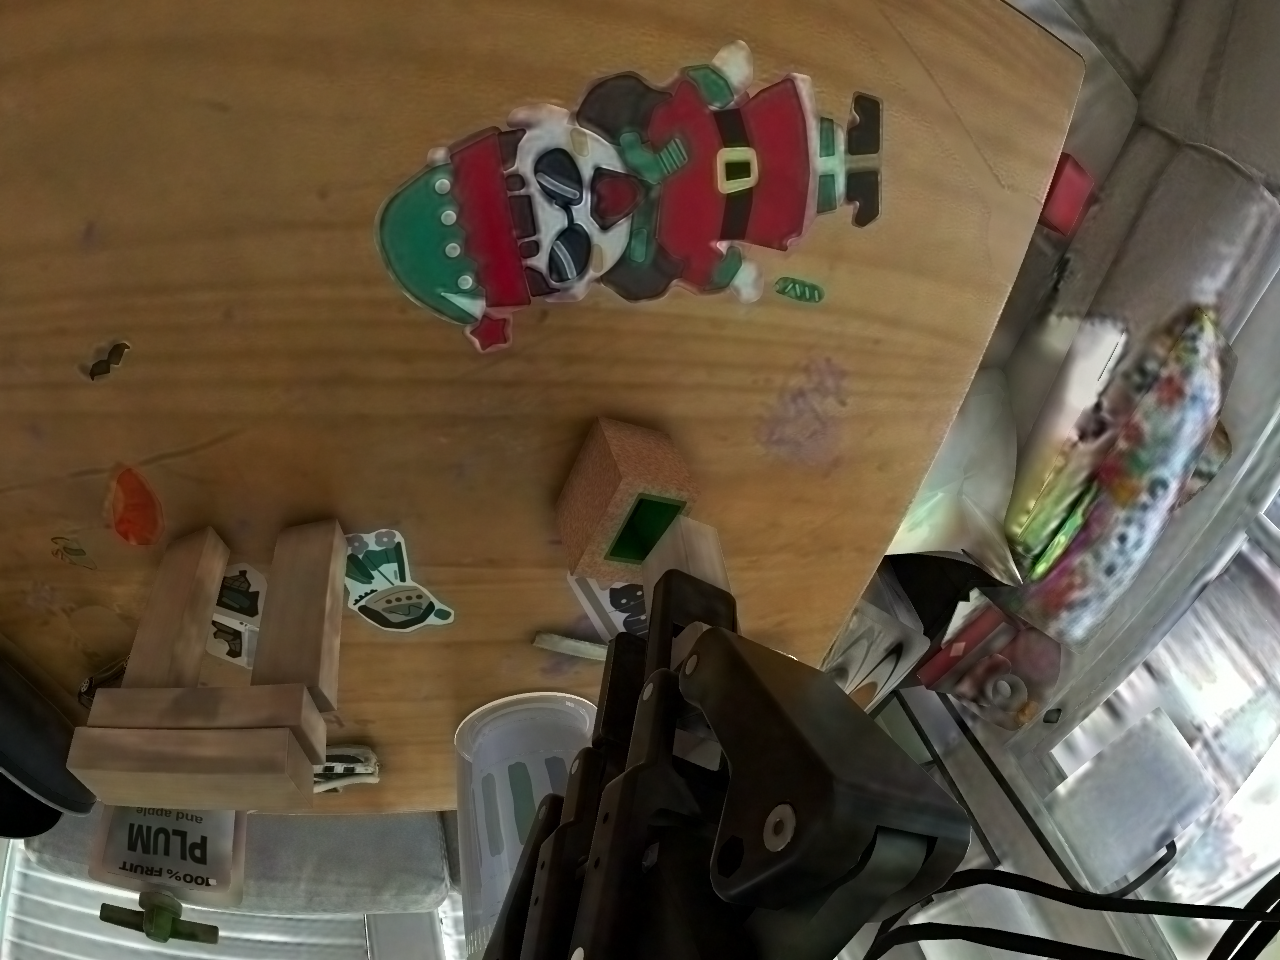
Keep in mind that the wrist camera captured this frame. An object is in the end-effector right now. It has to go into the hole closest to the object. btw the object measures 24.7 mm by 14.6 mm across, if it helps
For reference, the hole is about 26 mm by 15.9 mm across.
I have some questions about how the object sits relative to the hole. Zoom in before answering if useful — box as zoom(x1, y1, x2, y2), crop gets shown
zoom(500, 400, 920, 820)
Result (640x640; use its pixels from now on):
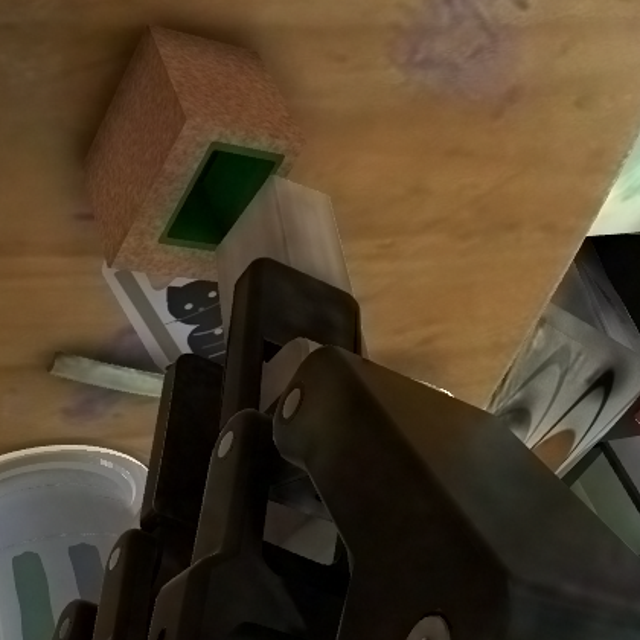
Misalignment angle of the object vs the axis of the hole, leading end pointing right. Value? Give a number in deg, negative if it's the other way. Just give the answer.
10
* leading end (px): (270, 223)
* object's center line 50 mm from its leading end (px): (304, 415)
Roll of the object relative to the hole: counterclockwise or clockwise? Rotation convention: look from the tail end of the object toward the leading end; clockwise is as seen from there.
clockwise
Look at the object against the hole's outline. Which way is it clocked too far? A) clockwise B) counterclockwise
A
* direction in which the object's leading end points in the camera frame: [-0.08, -0.60, 0.79]
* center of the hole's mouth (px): (220, 200)
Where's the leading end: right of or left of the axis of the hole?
right
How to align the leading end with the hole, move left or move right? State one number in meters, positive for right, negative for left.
-0.0080
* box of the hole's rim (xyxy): [165, 149, 276, 246]
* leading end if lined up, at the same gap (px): (235, 237)
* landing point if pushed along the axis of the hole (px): (253, 186)
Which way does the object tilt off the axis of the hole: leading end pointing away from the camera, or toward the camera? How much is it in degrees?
away, 5°
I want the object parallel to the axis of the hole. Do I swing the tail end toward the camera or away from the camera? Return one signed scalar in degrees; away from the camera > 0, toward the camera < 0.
5
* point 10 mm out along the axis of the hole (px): (233, 231)
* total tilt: 11°
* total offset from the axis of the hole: 0.0080 m
